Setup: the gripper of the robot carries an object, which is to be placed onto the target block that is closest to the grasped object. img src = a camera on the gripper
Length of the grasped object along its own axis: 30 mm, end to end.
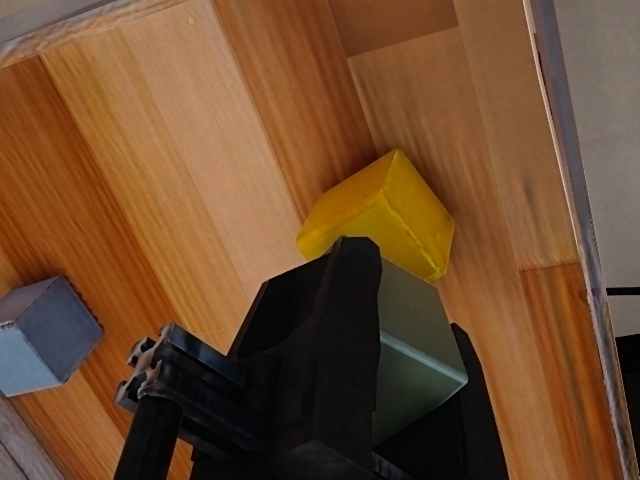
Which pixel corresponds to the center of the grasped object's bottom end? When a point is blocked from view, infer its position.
(352,300)
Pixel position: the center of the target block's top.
(367,261)
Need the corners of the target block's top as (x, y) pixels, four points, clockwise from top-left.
(292,245), (380,193), (445,277), (355,320)
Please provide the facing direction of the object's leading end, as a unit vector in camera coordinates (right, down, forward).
[-0.07, -0.57, 0.82]
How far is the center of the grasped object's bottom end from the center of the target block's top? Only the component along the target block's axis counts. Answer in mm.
18.0 mm
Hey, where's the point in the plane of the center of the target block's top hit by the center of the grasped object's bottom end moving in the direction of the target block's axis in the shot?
(367,259)
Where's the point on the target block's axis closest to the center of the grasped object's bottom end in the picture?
(352,302)
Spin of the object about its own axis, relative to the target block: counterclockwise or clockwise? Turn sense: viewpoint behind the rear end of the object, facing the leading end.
counterclockwise
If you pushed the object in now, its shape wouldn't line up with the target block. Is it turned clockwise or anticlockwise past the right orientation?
It's turned anticlockwise past it.
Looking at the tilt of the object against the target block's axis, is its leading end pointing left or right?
left
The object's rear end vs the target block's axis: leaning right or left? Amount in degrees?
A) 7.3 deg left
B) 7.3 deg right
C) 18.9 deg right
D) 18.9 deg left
C
